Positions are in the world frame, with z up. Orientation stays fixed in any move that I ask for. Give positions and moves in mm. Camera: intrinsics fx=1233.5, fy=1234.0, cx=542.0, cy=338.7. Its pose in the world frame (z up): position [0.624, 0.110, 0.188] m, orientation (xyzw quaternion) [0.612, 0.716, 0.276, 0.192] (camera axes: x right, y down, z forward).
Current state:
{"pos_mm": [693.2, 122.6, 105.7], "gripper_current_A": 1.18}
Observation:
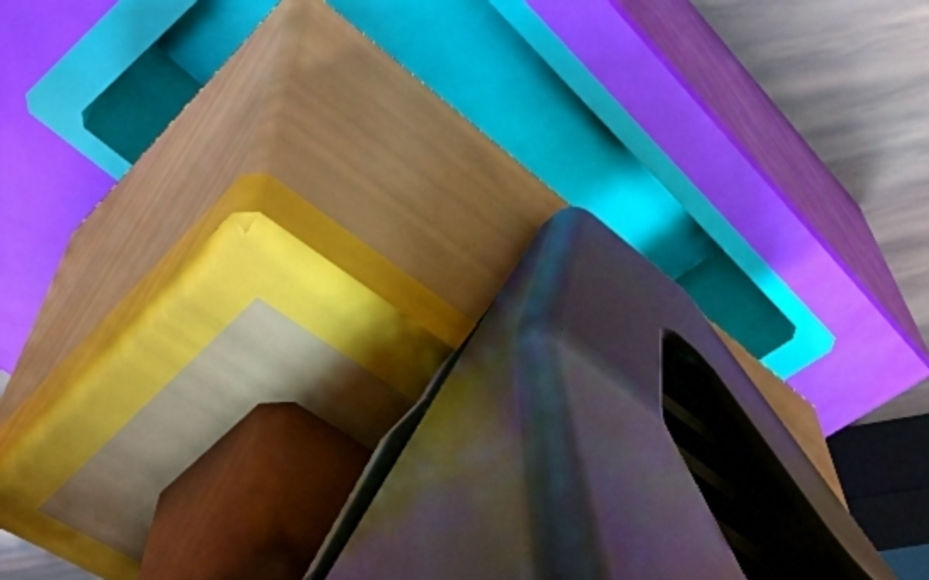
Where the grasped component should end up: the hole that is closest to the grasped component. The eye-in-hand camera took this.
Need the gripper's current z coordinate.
105.7 mm
